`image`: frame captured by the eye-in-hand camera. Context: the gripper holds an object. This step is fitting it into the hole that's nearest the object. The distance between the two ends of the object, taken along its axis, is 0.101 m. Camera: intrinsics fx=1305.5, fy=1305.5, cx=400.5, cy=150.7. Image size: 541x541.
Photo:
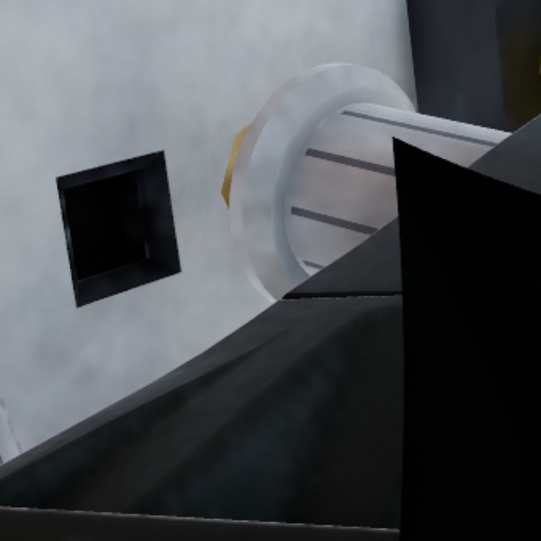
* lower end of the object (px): (250,168)
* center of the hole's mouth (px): (121,227)
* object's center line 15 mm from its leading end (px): (341,191)
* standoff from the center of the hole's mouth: 15 mm
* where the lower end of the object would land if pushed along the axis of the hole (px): (169,163)
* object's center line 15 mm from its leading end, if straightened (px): (344,175)
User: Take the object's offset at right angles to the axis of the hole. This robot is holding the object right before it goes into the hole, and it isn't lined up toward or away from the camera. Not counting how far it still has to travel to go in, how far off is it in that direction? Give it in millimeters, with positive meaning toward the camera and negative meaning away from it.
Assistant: -6 mm
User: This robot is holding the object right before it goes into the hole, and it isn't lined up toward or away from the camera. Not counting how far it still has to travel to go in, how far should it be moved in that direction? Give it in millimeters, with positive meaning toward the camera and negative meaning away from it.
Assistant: +6 mm
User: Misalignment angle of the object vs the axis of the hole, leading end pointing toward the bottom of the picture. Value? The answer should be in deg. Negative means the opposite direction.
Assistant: -7
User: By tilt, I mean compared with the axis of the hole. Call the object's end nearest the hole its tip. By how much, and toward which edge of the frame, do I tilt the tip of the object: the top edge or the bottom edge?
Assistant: 7° toward the bottom edge
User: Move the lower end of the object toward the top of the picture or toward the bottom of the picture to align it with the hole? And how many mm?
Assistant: 8 mm down
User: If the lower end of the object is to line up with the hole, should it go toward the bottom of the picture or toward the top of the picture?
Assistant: down
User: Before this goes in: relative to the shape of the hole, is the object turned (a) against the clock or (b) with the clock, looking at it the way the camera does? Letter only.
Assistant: b
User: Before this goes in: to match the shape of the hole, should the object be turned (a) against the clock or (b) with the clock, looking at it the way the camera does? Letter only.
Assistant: a
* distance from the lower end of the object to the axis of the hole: 10 mm
